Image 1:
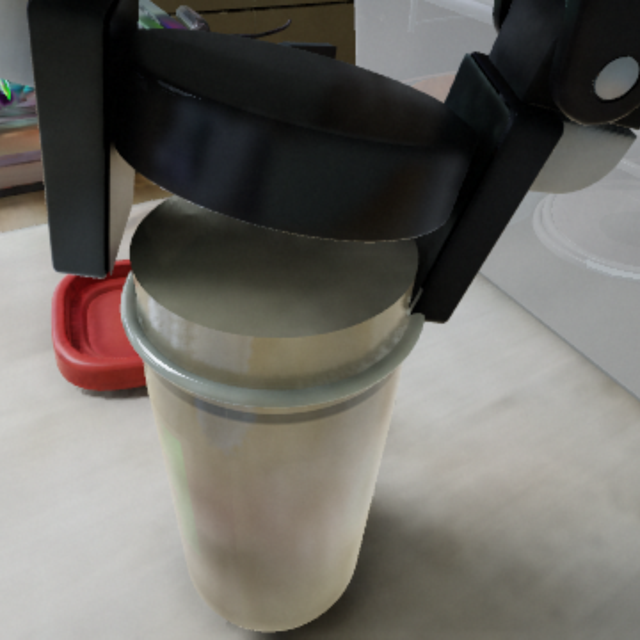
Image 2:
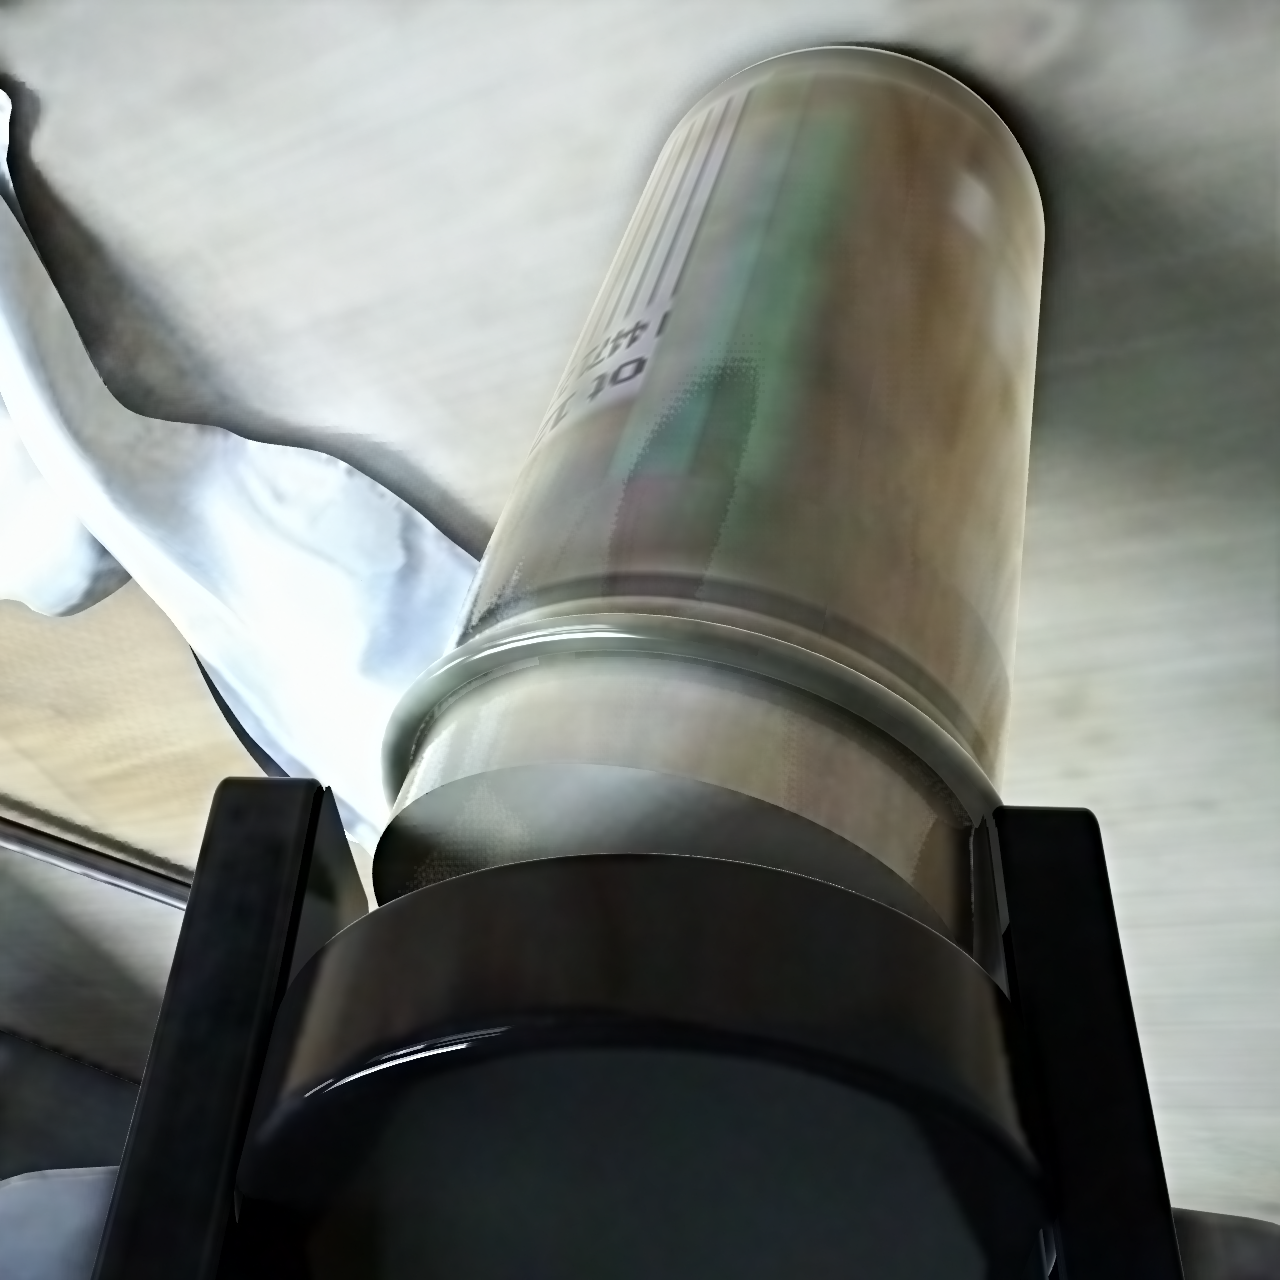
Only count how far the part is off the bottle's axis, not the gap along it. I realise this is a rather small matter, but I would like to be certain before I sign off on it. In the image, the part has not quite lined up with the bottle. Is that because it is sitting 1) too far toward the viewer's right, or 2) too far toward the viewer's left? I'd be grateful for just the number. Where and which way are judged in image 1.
1
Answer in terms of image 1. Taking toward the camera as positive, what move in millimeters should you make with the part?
3 mm
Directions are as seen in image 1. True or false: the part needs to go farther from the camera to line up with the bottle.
False
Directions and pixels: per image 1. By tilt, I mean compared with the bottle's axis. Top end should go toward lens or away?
toward
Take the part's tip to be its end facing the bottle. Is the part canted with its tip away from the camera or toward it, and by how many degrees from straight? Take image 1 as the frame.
Tip toward the camera, 7°
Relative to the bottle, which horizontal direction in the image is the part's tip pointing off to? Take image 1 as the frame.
Left
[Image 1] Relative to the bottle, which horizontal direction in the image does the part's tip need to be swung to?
Right
